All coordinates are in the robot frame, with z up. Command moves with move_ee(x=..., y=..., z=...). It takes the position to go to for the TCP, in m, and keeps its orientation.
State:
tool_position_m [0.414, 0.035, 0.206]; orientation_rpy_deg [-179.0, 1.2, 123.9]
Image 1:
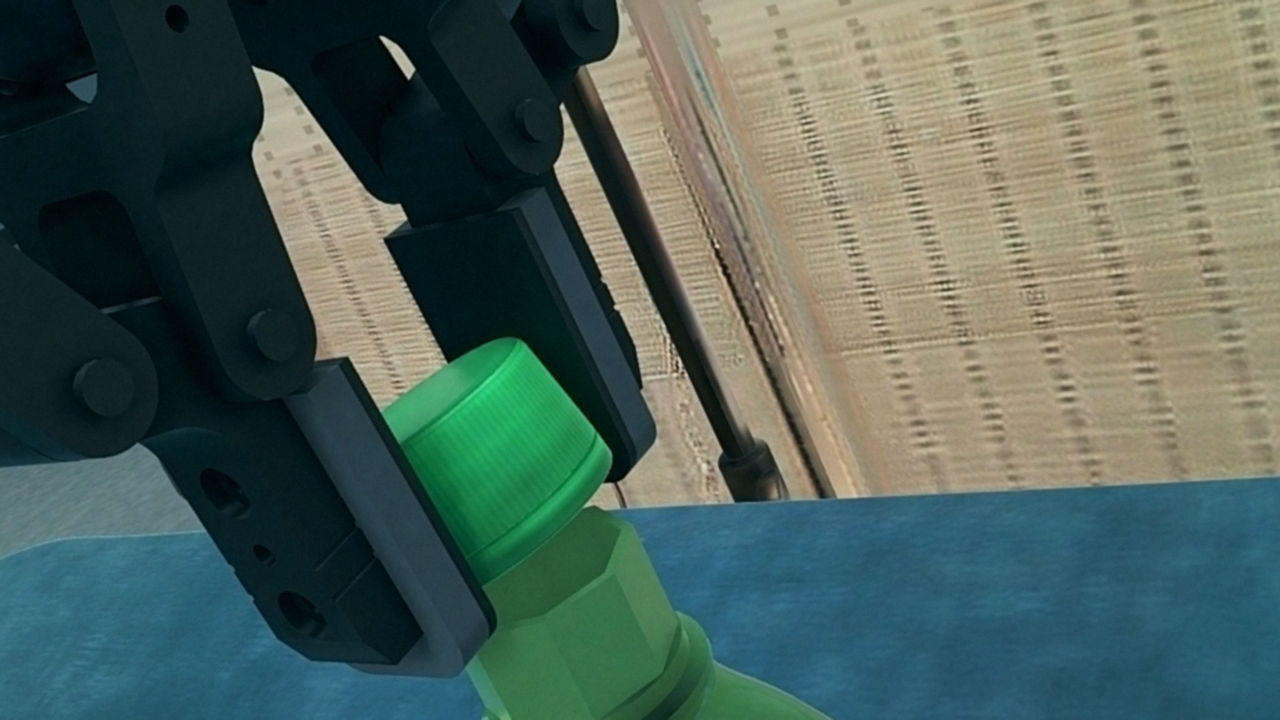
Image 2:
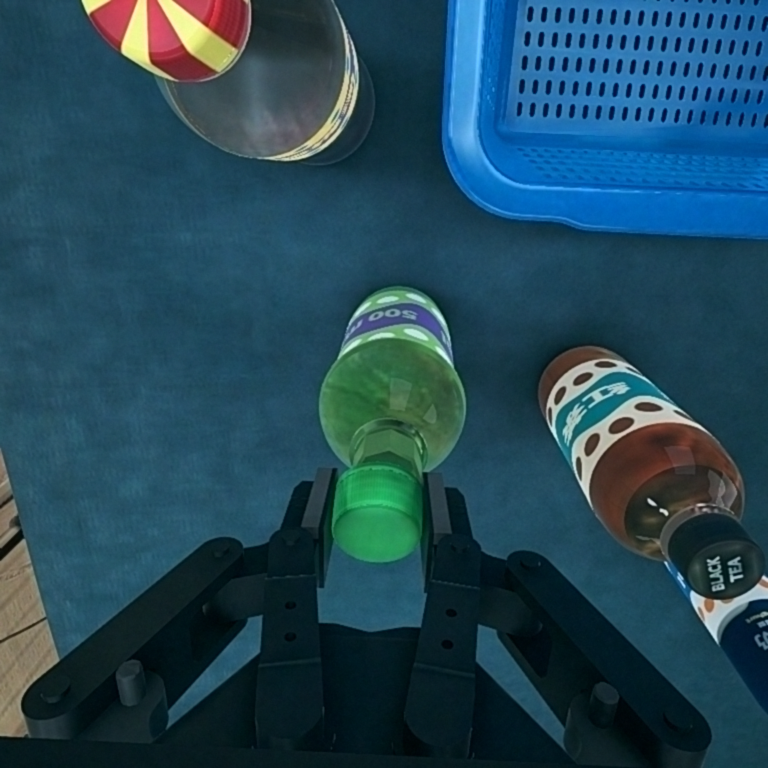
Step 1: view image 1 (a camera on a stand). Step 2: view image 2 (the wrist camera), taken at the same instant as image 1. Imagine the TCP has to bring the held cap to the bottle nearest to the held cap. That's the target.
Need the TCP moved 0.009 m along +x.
move_ee(x=0.423, y=0.035, z=0.206)
